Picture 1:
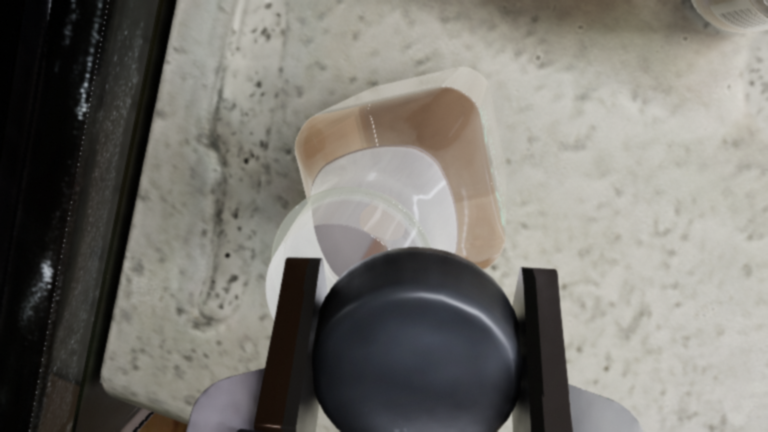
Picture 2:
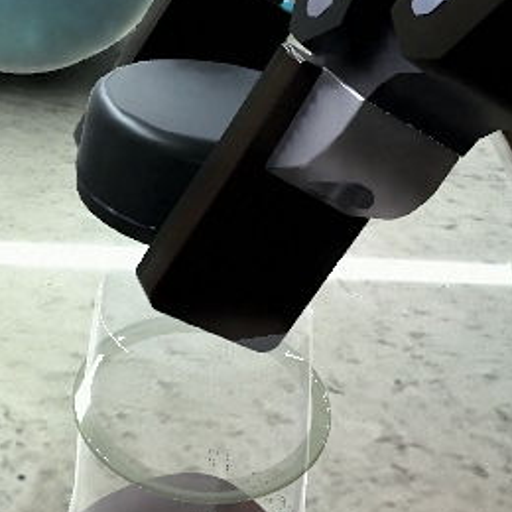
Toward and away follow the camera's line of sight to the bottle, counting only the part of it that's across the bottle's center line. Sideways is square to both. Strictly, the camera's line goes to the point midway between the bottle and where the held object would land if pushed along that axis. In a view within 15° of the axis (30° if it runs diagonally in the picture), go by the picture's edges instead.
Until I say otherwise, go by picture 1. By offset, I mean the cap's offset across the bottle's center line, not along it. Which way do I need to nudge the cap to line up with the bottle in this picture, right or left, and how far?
Left, 18 mm

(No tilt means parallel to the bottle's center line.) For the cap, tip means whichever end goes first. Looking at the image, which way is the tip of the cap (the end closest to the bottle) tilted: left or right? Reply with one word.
left

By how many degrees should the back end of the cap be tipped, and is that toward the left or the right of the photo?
8°, toward the left.

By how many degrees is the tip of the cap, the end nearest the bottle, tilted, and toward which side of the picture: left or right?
8° to the left

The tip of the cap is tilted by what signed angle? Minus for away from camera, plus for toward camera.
+6°

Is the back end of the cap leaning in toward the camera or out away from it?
away

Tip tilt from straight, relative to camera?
6° toward the camera.
